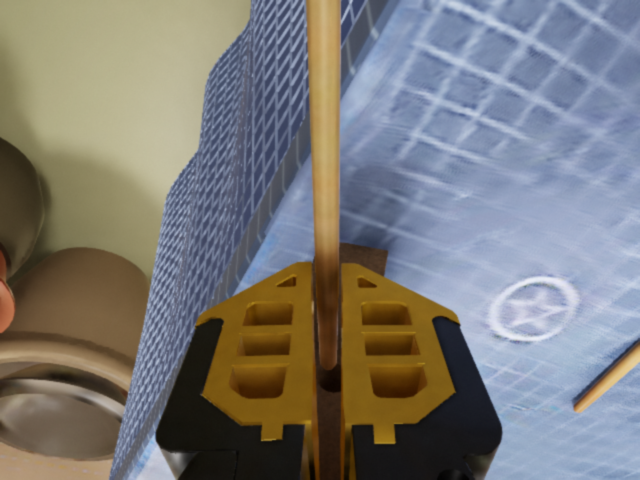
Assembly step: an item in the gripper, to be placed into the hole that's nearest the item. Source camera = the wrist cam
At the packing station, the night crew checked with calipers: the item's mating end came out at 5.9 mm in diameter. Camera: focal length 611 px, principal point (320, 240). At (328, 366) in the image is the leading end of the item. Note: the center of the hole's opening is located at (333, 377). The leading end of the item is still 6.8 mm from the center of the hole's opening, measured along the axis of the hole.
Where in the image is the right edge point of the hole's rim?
(349, 379)
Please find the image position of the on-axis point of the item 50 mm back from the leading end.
(326, 231)
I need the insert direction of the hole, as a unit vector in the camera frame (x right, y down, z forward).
[-0.05, 0.68, 0.73]
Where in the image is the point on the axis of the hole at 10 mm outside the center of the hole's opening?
(335, 360)
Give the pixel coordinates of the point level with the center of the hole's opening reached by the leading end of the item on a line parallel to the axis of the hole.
(327, 378)
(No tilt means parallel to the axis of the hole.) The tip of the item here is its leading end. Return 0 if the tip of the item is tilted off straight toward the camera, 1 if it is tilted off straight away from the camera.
0
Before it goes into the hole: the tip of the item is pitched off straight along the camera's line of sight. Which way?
Toward the lens
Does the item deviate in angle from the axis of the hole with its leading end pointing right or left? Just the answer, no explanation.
Right
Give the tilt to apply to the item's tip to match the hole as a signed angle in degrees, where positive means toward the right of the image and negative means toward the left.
-5°
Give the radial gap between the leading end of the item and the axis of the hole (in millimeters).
2 mm
